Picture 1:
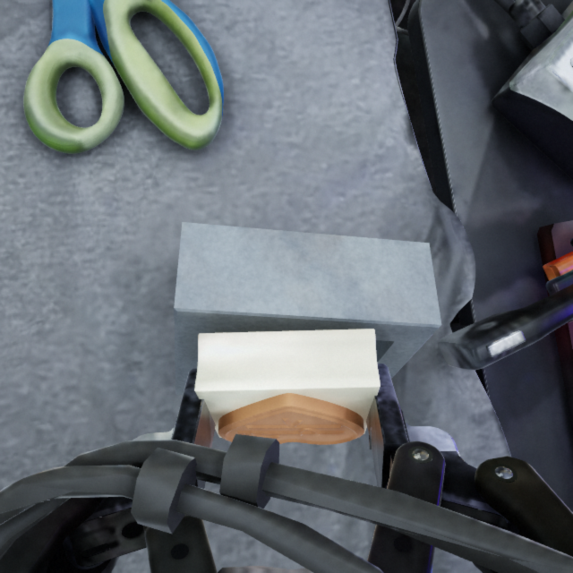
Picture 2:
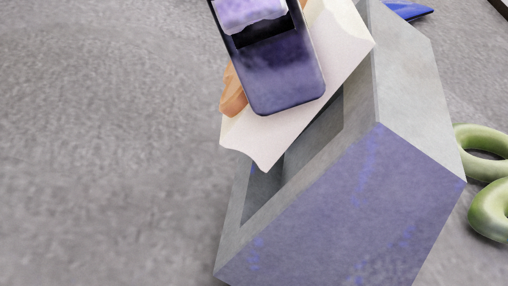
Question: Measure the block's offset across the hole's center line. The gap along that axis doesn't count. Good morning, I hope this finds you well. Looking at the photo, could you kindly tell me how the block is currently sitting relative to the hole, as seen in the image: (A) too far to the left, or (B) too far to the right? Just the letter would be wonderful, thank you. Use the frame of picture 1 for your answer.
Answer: A
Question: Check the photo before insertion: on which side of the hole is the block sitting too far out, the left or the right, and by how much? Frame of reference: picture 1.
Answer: The left, 4.3 mm
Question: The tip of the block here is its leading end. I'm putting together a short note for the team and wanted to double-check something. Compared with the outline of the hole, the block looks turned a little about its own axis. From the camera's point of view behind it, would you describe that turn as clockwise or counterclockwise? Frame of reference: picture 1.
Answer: Counterclockwise
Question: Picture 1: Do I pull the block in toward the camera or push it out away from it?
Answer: Push it out away from the camera, 17.1 mm.
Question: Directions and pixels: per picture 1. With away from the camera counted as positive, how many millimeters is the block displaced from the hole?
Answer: -17.1 mm
